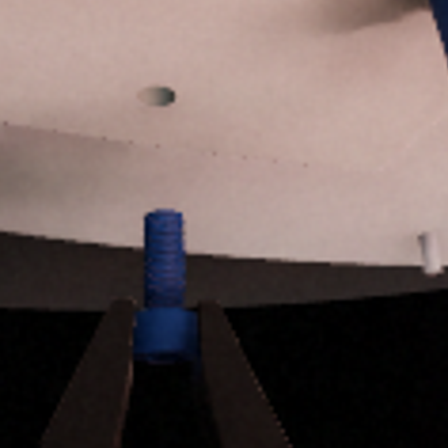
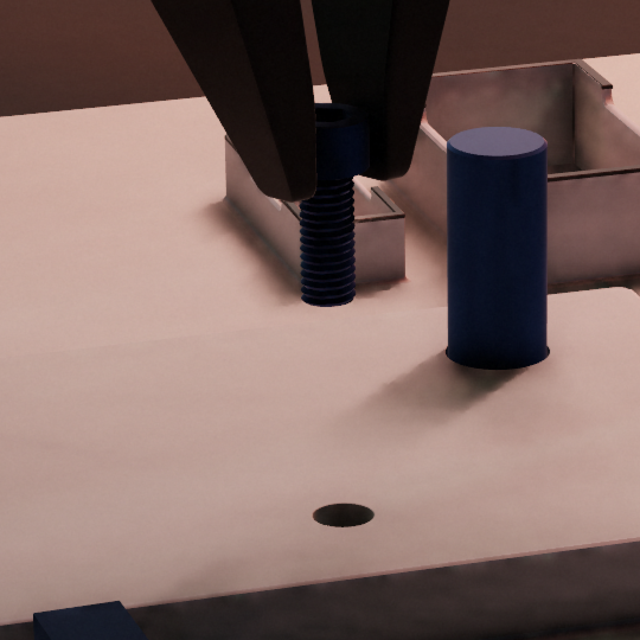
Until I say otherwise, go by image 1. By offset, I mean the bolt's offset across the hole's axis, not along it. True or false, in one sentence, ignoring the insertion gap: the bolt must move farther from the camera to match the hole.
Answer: True, it must move farther from the camera.
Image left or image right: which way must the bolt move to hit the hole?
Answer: Image left
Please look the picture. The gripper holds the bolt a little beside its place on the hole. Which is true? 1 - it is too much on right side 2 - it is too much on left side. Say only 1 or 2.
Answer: 1
